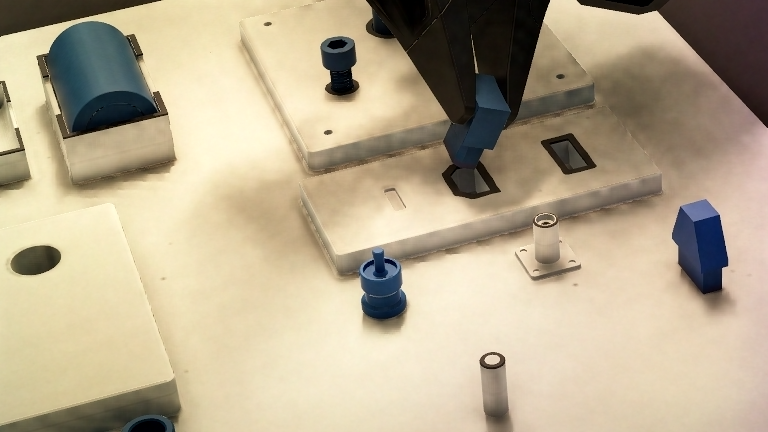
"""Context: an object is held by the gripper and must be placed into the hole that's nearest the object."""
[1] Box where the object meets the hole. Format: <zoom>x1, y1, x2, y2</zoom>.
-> <zoom>370, 50, 540, 220</zoom>
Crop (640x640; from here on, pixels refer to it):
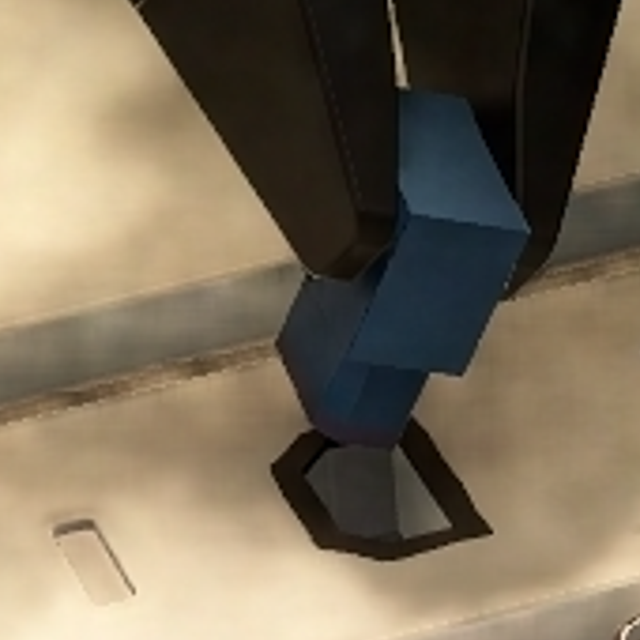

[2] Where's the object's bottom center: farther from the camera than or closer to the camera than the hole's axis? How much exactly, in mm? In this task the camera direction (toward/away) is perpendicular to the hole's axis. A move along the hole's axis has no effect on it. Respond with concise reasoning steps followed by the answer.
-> Bottom at (331, 390), hole at (372, 488)
Gap along the axis ≈ 9.6 mm
Pushed straight in, it lands at (338, 477)
Its miss has a component of 13.0 px farther from the camera
Scale that way ≈ 5.96 px/mm
Offset = 13.0 / 5.96 = 2.2 mm
Answer: farther, 2.2 mm

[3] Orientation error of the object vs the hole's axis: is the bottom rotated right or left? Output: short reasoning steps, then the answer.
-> Bottom at (331, 390)
20 mm back along its center line: (411, 215)
If it were straight, that would be at (315, 203)
The difference has a component of 94.2 px right
At about 11.14 px/mm, that's 94.2 / 11.14 = 8.5 mm
Its rear end leans asin(8.5 / 20) = 25° that way, so its bottom points left
Answer: left

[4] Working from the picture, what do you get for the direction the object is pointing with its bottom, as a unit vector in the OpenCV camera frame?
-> [-0.34, 0.77, 0.54]
